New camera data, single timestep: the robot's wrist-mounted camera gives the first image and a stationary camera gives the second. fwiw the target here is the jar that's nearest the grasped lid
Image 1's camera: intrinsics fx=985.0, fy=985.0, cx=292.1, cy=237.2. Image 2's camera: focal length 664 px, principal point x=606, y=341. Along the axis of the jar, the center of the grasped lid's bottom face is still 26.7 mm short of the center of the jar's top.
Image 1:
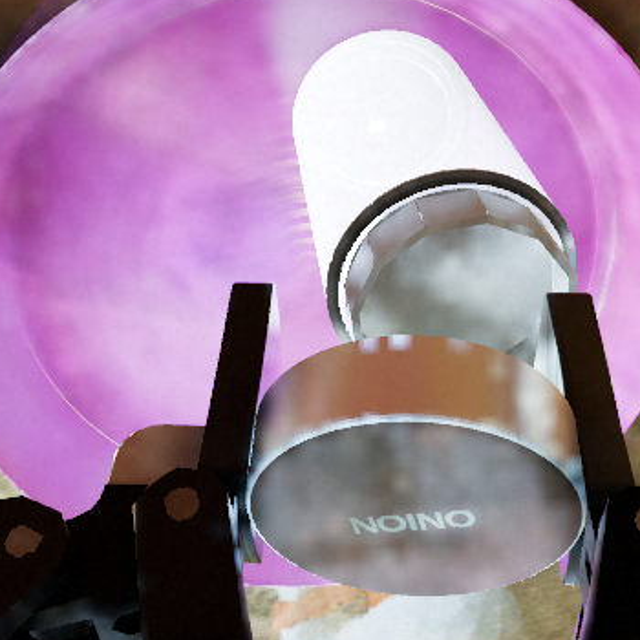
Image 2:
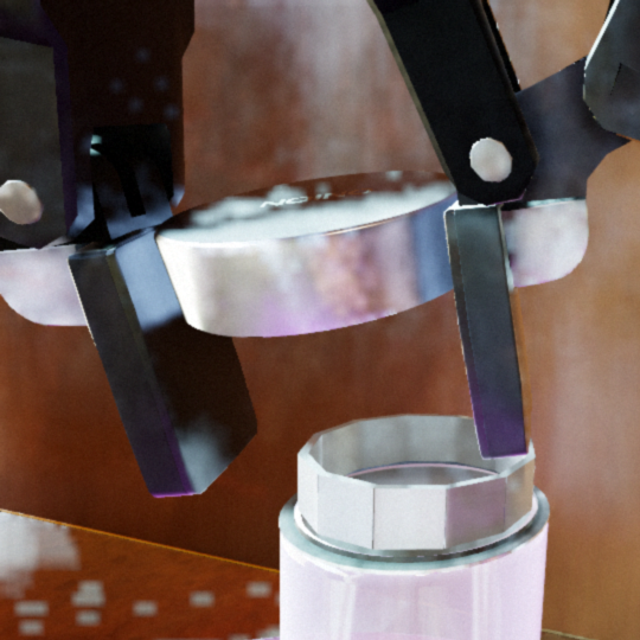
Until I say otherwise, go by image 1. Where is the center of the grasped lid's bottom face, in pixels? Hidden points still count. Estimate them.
x=412, y=437

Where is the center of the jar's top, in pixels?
x=465, y=319

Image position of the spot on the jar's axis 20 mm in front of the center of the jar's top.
x=497, y=396

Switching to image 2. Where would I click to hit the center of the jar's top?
x=422, y=445

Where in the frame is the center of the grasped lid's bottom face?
x=340, y=279

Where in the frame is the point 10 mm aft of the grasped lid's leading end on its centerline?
x=323, y=216

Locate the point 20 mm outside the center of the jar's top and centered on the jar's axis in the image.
x=426, y=326

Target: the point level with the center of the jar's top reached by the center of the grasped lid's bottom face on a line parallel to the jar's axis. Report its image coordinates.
x=338, y=441

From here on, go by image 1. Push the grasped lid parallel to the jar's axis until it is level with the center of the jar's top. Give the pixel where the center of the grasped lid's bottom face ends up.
x=382, y=328

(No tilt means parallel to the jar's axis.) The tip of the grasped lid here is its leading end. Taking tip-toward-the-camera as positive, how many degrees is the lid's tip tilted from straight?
12 degrees

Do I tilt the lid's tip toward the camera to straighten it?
No.
